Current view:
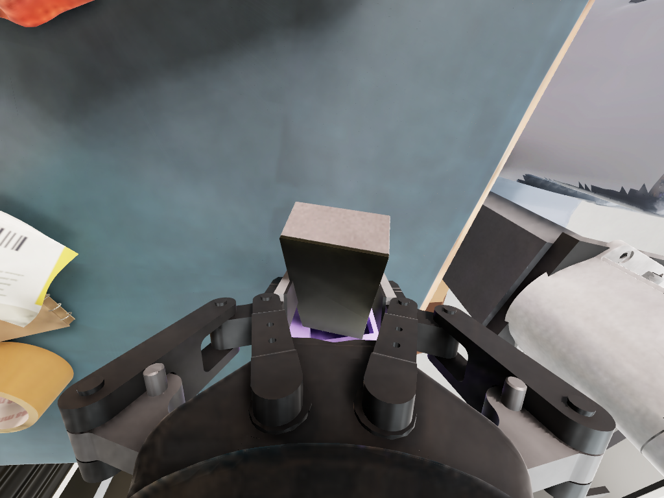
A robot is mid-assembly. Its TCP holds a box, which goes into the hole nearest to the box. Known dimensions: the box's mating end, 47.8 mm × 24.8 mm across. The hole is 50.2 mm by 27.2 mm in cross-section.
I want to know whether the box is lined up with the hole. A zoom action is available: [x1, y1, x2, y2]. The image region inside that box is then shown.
[250, 210, 440, 400]
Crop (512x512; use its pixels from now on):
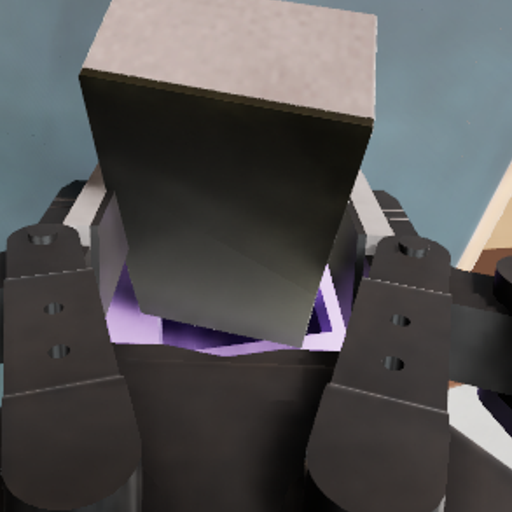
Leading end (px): [228, 290]
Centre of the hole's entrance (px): [240, 297]
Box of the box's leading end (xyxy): [140, 237, 313, 348]
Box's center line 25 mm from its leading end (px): [230, 255]
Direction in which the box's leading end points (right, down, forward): [0.00, 0.60, 0.80]
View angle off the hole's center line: 20°
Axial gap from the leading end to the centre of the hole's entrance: 1 mm
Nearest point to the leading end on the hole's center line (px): [240, 296]
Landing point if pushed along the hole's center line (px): [228, 292]

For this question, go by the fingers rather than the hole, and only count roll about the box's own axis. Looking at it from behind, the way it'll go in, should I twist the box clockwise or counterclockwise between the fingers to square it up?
counterclockwise

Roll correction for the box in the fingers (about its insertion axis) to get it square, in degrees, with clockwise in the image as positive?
-10°

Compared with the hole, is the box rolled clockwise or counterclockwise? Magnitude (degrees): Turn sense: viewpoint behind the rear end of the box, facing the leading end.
20° clockwise

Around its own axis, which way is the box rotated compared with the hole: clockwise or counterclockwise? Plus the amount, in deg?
20° clockwise

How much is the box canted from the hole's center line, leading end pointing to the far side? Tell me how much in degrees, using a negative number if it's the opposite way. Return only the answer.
0

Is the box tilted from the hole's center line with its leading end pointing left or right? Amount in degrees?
1° left

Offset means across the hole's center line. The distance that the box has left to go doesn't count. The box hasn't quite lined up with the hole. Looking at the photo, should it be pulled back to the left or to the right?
It should be pulled back to the right.

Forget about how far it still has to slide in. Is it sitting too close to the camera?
No

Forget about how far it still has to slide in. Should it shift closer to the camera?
Yes
